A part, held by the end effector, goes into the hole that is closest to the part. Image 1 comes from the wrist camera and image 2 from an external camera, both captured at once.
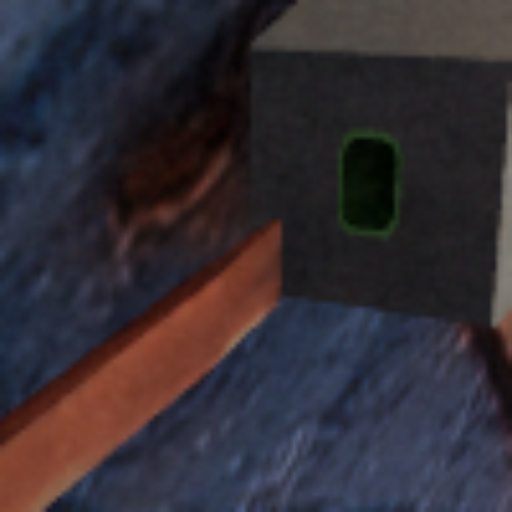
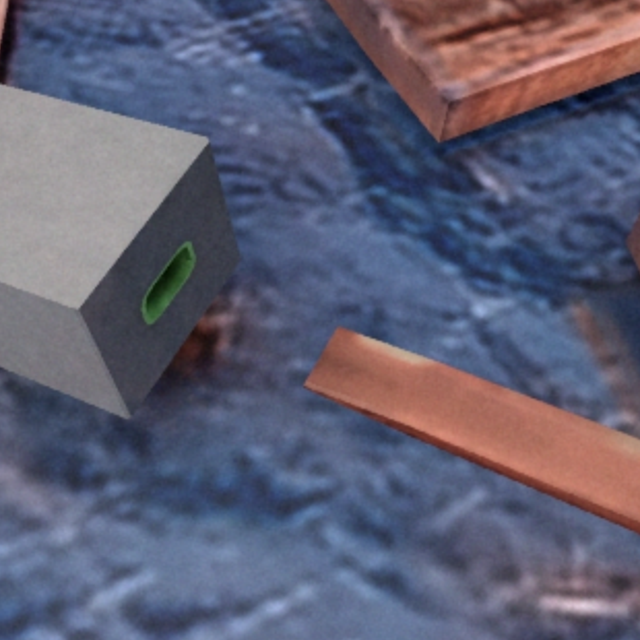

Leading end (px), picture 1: [276, 261]

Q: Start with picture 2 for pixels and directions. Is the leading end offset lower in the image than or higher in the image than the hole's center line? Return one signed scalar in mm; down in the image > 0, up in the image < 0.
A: 2.8
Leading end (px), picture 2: [320, 356]
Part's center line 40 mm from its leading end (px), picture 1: [41, 442]
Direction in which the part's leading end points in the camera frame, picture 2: [-0.88, -0.37, 0.29]
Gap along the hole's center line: 26.4 mm

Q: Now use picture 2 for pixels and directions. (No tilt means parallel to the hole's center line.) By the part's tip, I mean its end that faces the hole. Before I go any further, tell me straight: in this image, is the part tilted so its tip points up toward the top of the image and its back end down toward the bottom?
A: Yes
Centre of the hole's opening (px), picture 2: [169, 283]
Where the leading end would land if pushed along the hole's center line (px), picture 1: [373, 156]
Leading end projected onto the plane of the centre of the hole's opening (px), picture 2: [155, 299]

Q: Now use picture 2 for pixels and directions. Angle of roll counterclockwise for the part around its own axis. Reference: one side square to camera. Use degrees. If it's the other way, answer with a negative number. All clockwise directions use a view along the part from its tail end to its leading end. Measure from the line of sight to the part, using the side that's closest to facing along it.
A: -32
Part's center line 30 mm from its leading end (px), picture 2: [542, 449]
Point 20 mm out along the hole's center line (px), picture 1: [297, 263]

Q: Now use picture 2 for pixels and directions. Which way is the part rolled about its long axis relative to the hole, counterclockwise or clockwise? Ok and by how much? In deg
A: Clockwise, 1°
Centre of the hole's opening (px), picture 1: [368, 184]

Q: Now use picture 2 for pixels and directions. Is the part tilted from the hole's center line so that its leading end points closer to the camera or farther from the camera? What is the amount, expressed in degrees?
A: Closer, 7°

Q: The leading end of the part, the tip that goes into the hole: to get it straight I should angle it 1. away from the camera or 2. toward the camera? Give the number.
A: 1

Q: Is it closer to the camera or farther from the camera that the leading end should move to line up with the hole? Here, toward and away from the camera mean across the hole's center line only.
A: Farther

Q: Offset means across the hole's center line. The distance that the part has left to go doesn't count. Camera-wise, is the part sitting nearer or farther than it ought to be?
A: nearer
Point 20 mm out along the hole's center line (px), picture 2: [291, 323]

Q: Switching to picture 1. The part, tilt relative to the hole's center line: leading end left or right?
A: Right
